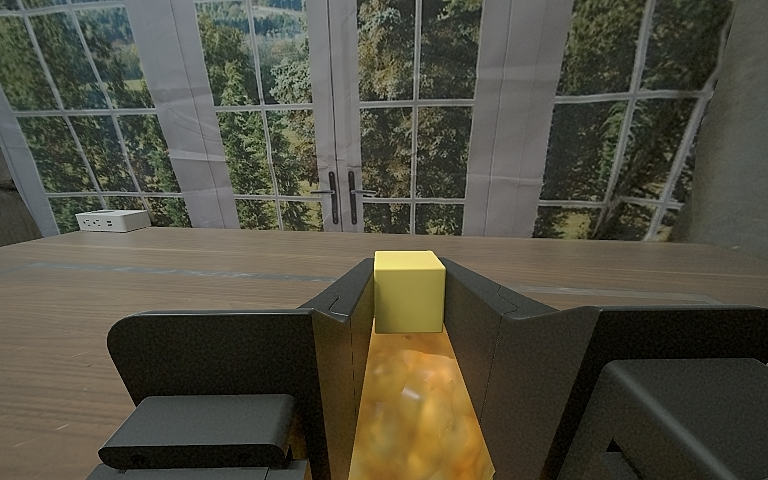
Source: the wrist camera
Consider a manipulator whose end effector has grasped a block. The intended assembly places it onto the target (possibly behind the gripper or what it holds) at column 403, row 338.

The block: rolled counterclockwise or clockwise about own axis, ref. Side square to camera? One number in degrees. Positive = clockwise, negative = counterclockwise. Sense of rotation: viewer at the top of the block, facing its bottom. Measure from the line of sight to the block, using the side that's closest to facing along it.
-6
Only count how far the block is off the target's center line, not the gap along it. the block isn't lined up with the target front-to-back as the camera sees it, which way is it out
back, away from the camera
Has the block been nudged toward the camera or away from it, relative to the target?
Away from it
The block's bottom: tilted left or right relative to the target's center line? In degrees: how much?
0°
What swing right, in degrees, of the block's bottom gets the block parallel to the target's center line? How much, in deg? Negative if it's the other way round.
0
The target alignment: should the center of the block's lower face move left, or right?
left
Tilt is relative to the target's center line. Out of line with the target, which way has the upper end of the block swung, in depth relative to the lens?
Away from the lens
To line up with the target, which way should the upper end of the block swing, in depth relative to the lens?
Toward the lens
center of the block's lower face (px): (405, 317)
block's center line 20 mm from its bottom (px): (406, 269)
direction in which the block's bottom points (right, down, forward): [0.00, 0.98, 0.20]
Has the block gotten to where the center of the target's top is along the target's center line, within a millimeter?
no
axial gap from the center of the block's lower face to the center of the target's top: 6 mm
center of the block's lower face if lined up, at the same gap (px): (404, 325)
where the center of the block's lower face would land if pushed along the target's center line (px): (405, 329)
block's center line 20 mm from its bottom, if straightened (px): (406, 271)
